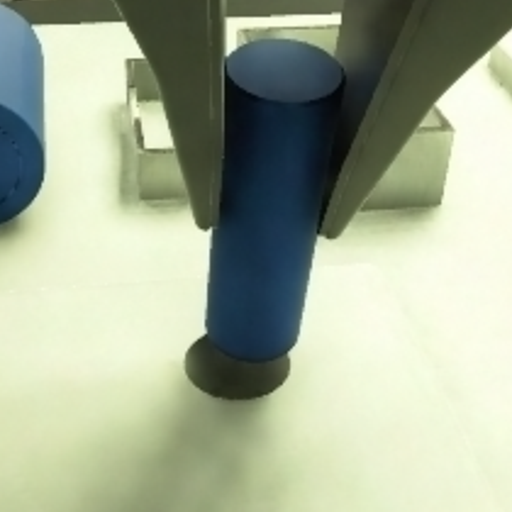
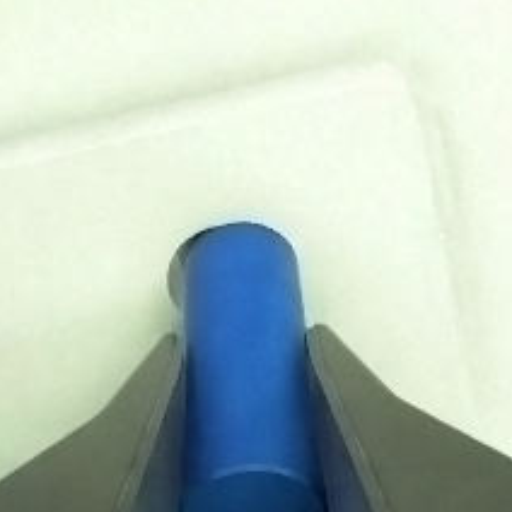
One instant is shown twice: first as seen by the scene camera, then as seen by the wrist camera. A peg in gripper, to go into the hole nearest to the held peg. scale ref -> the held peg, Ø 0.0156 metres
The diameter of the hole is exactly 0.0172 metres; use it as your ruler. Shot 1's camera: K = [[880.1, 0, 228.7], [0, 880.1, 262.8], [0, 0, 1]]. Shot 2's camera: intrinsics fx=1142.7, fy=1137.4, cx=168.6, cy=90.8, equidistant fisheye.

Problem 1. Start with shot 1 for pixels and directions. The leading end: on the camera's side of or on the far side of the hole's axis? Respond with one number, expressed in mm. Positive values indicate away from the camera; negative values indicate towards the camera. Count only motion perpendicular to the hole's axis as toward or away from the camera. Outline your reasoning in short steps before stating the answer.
Shot 1: leading end at (252, 327), hole at (237, 362)
Shot 2: leading end at (241, 268), hole at (227, 282)
Let g be the gap along the axis, d the offset away from shot 1's camera, and s the offset to the right in shot 1
s ≈ 2.3 mm
In shot 1 it looks 5.7 mm out along the axis: 0.74 g + 0.67 d - 0.01 s = 5.7
In shot 2 it looks -2.1 mm out along the axis: 0.43 g - 0.9 d - 0.13 s = -2.1
Solving: g = 4.1 mm, d = 4.0 mm
Answer: 4.0
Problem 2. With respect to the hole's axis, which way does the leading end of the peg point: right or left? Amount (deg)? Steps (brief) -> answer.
Leading end at (252, 327)
30 mm back along its center line: (269, 186)
If it were straight, that would be at (259, 168)
The difference has a component of 11.1 px right
At about 7.0 px/mm, that's 11.1 / 7.0 = 1.6 mm
Its rear end leans asin(1.6 / 30) = 3° that way, so its leading end points left
Answer: left, 3°
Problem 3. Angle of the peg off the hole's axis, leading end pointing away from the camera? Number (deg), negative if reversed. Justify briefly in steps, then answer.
If it were straight, the peg would be seen about 50° from end-on
It's seen about 42° from end-on
Its rear end leans 50 - 42 = 8° towards the camera, so its leading end points away from the camera
Answer: 8
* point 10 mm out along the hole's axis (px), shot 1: (238, 314)
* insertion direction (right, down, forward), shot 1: [-0.02, 0.81, 0.59]
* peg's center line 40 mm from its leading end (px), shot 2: (250, 463)
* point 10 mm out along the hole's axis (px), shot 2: (224, 313)
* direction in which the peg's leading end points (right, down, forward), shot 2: [0.03, -0.40, 0.92]
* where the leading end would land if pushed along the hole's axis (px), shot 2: (242, 256)
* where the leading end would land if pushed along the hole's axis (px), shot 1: (251, 346)
